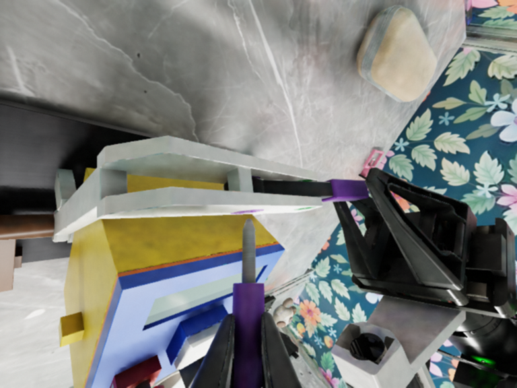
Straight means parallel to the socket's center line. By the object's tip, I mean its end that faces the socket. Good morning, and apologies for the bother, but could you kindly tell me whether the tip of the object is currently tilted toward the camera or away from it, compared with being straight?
Away
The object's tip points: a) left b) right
b
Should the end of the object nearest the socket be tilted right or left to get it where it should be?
left
